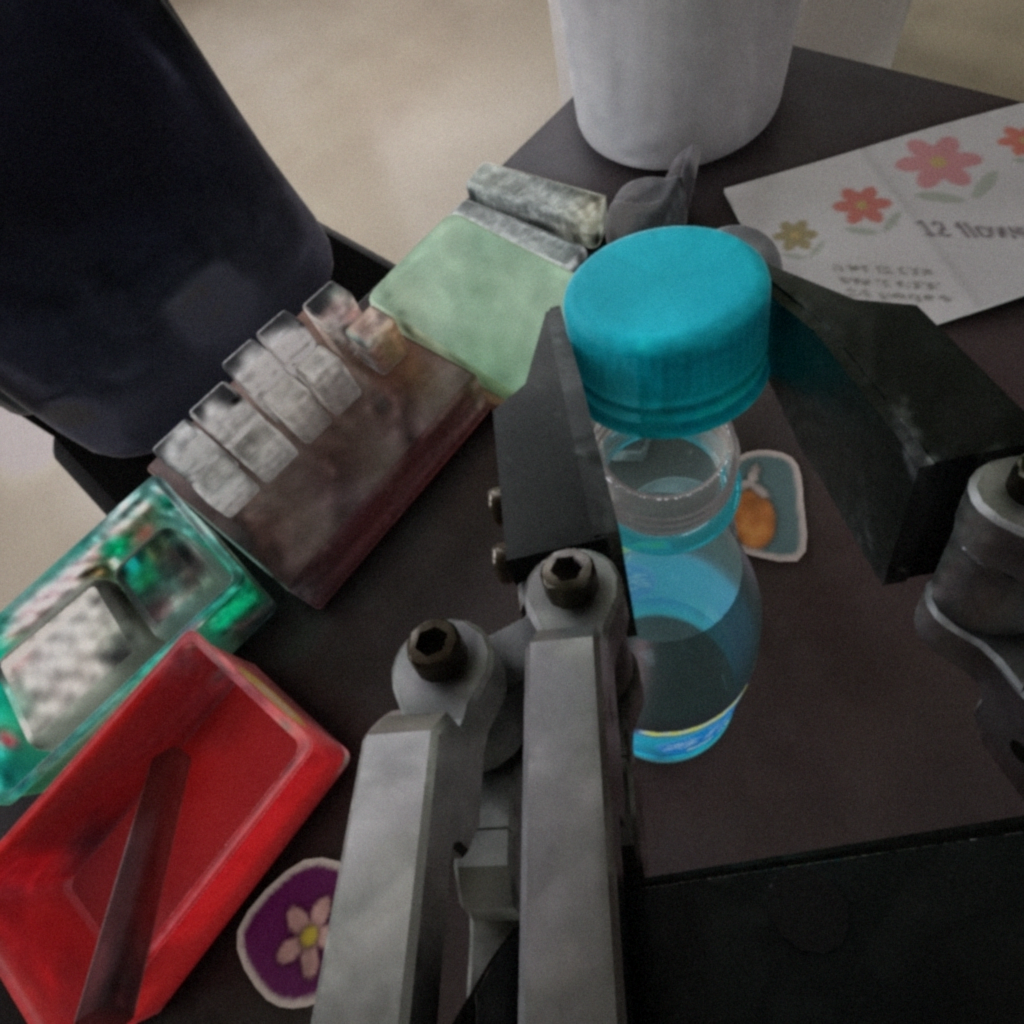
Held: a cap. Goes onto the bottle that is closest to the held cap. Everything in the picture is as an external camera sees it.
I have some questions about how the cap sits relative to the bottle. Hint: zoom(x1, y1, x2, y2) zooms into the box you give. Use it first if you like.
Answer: zoom(500, 180, 910, 590)
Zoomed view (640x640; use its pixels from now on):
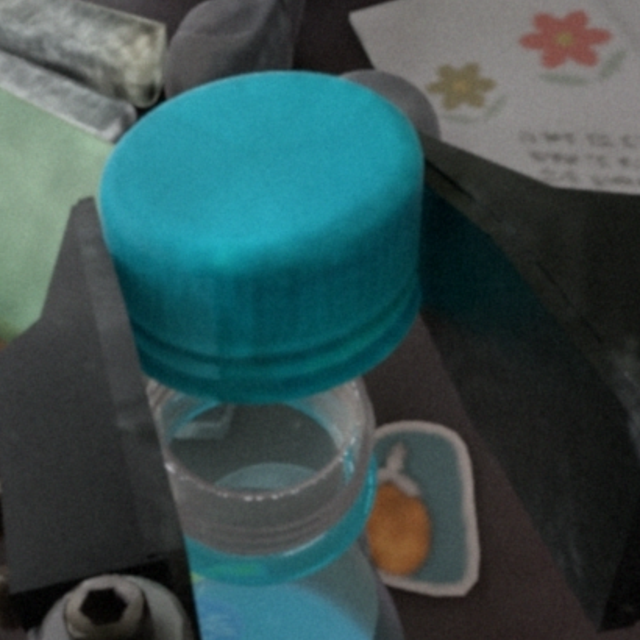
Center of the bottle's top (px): (253, 407)
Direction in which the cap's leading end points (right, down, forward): [0.22, 0.59, 0.78]
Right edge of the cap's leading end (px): (421, 285)
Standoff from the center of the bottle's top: 0.79 cm
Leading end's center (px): (259, 294)
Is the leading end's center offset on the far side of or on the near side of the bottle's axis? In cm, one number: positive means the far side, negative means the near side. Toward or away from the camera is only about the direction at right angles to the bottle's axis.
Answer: 0.93
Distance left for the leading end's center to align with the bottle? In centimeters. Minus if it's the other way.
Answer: 0.02
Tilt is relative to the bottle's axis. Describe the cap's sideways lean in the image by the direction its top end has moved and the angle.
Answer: Left, 3°
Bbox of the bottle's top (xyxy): [143, 317, 368, 506]
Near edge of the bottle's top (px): (249, 508)
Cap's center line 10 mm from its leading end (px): (256, 217)
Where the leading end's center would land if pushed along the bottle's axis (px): (258, 337)
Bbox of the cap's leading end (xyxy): [110, 199, 421, 407]
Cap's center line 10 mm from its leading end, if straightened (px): (262, 231)
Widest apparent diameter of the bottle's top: 225 px
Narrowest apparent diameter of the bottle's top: 188 px
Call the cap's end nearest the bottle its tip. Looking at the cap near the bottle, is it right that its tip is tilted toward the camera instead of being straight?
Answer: Yes
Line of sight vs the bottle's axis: 31°
